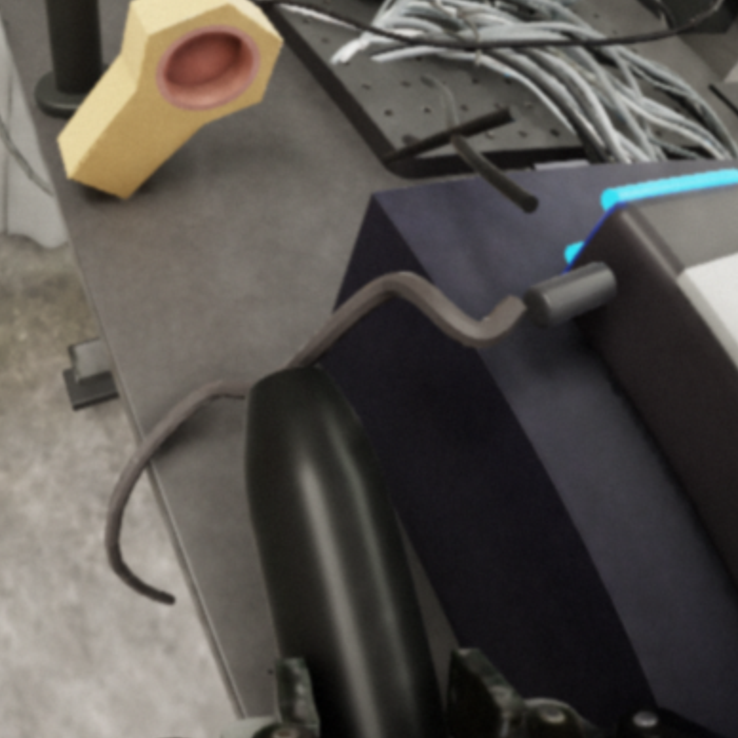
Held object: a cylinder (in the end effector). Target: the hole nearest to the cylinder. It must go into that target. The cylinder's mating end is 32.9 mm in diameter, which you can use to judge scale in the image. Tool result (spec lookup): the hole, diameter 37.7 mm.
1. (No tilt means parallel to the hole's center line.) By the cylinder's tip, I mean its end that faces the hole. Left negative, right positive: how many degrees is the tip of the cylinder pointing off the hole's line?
7°
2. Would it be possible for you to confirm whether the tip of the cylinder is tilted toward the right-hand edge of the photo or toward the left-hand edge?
It is tilted toward the right-hand edge.
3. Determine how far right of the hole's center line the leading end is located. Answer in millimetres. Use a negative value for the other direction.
-21
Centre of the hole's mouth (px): [208, 69]
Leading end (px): [287, 384]
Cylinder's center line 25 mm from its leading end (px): [308, 463]
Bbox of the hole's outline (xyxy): [163, 31, 252, 104]
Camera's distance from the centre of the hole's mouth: 29.7 cm
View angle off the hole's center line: 38°
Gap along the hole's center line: 148 mm
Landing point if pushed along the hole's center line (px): [159, 88]
